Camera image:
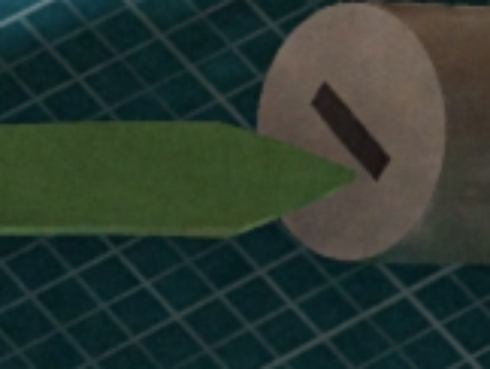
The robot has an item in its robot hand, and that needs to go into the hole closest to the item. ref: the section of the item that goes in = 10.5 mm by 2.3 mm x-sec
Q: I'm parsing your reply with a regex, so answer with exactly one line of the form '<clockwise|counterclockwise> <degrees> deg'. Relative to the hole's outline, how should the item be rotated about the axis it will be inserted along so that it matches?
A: counterclockwise 27 deg
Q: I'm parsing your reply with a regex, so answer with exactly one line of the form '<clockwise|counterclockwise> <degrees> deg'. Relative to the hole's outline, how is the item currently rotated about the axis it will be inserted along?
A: clockwise 27 deg
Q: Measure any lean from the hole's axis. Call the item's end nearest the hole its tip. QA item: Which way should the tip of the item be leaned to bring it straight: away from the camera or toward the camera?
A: The tip should be leaned 11° away from the camera.
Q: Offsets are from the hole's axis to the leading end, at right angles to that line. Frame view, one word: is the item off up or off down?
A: down
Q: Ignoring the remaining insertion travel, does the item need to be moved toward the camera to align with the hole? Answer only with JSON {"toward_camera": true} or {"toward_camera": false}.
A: {"toward_camera": false}
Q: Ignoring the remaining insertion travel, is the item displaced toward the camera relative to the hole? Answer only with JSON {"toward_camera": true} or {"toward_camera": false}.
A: {"toward_camera": true}
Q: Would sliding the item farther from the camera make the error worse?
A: No
